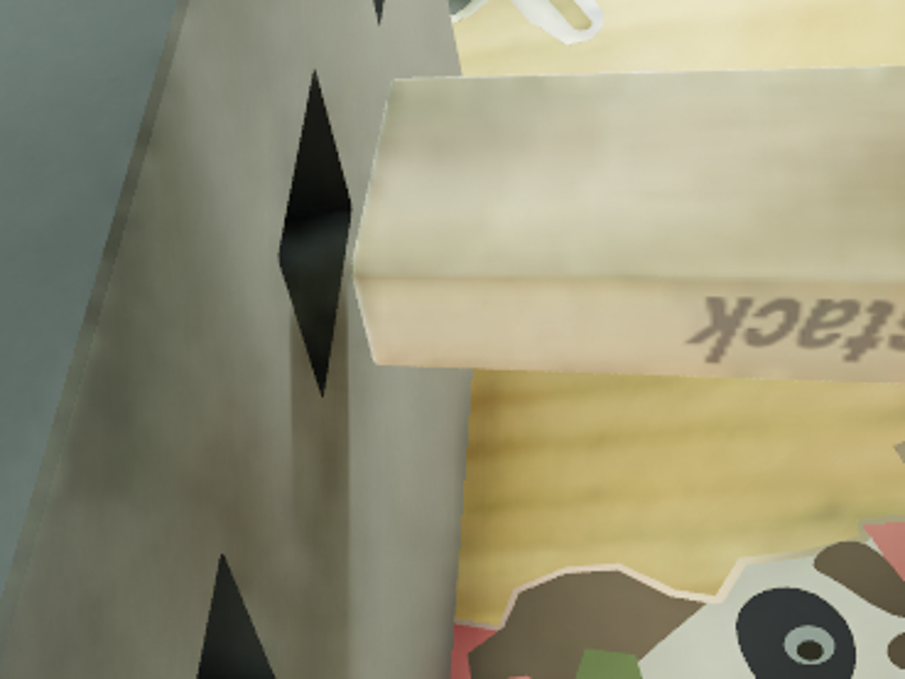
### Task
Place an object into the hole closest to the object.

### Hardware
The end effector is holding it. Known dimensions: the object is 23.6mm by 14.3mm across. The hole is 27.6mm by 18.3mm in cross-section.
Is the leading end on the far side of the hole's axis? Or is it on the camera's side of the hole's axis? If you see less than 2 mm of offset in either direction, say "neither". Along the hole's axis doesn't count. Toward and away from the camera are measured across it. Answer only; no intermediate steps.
neither
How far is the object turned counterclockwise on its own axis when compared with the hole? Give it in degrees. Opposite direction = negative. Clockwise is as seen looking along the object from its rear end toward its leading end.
8
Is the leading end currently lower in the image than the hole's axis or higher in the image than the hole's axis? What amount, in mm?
0.2 mm higher
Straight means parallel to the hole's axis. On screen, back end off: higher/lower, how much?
Lower, 6°
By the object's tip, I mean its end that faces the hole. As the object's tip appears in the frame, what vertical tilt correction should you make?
Tip tilted down
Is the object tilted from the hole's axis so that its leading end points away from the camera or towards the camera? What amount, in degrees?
1 deg away
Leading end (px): (381, 221)
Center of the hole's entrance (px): (318, 230)
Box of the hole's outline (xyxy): [277, 64, 352, 401]
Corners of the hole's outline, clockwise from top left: (314, 64), (352, 207), (323, 401), (277, 258)
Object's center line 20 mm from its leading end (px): (602, 222)
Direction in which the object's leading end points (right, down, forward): [-0.93, -0.05, 0.36]
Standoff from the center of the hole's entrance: 6.1 mm
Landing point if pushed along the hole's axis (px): (318, 227)
